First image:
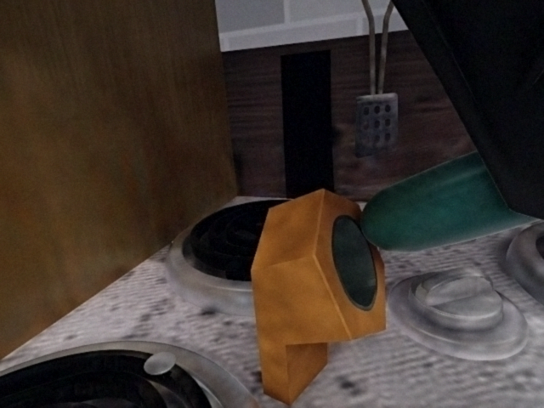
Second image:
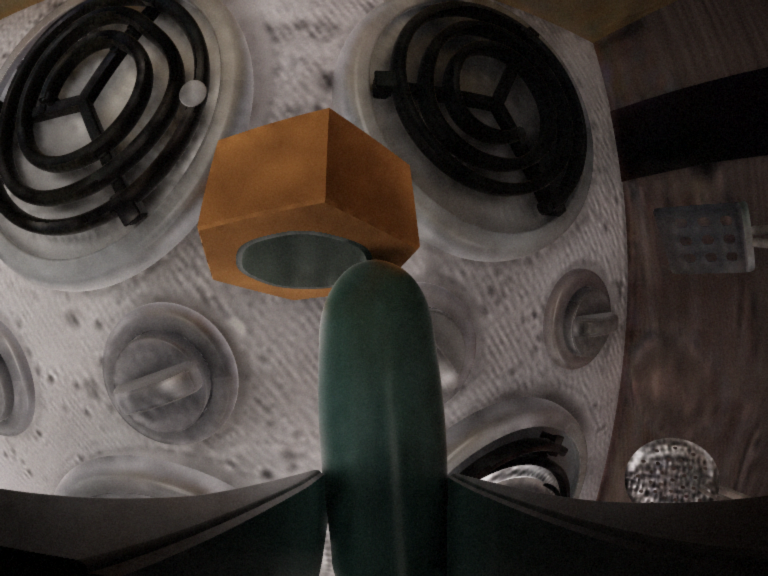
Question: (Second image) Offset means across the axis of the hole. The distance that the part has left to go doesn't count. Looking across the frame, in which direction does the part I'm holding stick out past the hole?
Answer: To the right.

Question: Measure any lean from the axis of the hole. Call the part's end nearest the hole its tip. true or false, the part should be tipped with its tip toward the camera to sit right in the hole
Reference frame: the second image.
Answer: true

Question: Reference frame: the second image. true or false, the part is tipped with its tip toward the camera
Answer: false

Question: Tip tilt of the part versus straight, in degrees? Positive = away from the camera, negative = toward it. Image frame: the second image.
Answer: +4°
